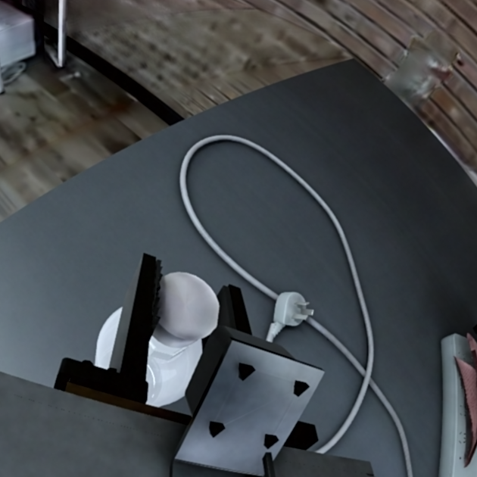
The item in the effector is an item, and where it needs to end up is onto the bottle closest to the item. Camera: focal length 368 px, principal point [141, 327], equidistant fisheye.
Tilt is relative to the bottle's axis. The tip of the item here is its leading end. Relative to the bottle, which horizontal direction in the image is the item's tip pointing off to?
Left
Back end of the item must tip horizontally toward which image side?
Left
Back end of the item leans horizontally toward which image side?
Right
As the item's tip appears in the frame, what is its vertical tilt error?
Tip tilted down
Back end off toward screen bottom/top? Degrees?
Toward screen top, 5°
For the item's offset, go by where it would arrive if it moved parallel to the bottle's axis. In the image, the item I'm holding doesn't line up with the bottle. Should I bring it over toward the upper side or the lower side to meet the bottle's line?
lower
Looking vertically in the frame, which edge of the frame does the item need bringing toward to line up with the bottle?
The bottom edge
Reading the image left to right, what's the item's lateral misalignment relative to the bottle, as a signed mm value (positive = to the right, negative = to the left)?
+1.7 mm
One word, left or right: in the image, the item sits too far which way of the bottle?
right
